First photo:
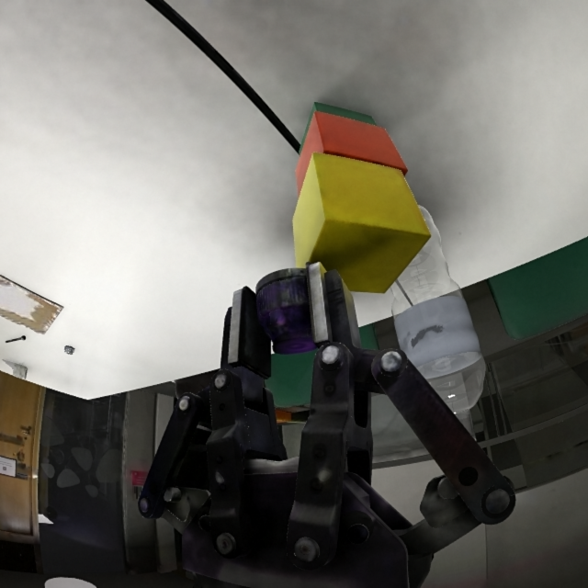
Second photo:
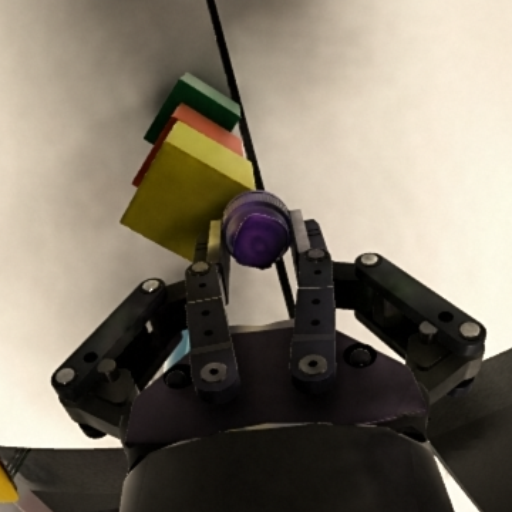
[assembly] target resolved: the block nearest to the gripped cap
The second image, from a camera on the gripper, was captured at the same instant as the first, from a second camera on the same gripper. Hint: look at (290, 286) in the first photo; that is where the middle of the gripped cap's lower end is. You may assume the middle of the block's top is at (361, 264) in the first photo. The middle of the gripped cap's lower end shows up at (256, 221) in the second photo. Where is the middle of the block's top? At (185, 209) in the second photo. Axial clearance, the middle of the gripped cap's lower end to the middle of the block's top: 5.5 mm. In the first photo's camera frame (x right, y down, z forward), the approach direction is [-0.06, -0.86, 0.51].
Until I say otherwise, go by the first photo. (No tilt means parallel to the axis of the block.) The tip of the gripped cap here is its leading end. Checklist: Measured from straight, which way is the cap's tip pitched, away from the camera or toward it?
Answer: The tip is pitched 4° toward the camera.
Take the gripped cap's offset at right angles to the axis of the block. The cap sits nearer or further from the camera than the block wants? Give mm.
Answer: Further, 1 mm.
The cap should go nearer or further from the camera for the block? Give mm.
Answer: Nearer, 1 mm.
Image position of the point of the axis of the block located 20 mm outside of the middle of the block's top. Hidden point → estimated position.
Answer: (370, 301)
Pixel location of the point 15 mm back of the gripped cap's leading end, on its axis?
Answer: (293, 316)
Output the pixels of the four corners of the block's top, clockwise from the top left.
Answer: (325, 219), (433, 236), (385, 294), (297, 289)
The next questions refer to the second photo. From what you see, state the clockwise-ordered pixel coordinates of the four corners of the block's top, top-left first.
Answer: (164, 139), (257, 192), (205, 270), (118, 223)
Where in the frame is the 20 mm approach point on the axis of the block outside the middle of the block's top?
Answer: (180, 226)
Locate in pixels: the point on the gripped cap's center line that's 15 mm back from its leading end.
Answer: (257, 233)
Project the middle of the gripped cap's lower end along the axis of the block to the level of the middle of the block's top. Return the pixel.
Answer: (255, 217)
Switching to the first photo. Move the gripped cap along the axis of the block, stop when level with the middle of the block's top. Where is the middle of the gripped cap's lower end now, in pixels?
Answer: (289, 276)
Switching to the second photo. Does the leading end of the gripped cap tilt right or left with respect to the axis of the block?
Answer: Right
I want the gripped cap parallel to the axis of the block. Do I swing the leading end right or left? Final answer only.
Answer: Left
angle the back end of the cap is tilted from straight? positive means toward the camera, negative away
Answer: +4°
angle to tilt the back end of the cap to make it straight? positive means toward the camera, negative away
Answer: -4°
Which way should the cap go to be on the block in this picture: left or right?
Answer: left
